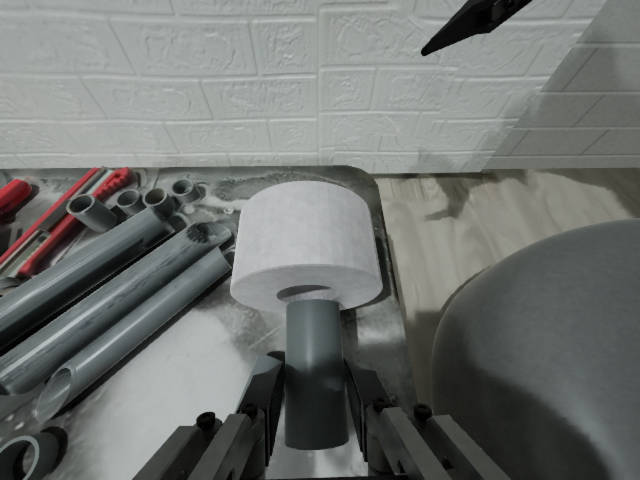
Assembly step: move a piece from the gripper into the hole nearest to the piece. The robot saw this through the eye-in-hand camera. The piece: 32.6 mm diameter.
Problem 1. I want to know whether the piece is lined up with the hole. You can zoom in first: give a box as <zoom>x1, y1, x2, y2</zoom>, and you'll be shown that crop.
<zoom>160, 220, 420, 480</zoom>
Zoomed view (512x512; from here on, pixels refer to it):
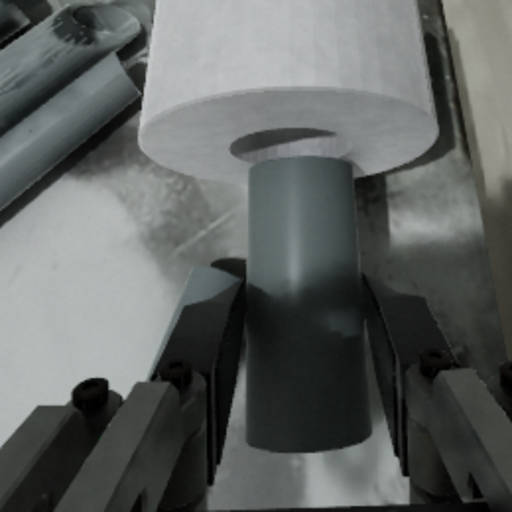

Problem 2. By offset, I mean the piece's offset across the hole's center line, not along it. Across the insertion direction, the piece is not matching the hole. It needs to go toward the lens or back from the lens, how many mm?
Toward the lens, 16 mm.

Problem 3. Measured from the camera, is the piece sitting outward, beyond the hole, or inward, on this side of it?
Outward

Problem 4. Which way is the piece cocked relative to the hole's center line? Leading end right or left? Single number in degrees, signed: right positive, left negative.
0

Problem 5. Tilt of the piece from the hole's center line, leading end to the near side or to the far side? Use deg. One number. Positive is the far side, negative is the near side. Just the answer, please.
-3

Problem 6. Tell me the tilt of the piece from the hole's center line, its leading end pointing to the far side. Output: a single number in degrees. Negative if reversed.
-3
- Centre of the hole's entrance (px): (291, 149)
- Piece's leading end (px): (300, 168)
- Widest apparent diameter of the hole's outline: 123 px
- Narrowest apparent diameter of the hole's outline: 38 px
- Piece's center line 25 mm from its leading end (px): (303, 254)
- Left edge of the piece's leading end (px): (248, 170)
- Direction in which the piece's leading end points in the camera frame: [-0.04, -0.90, 0.44]
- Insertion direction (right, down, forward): [-0.04, -0.87, 0.50]
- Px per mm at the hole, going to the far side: 1.1
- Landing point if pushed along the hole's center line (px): (300, 164)
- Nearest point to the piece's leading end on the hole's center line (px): (291, 153)
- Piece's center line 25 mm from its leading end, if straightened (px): (303, 253)
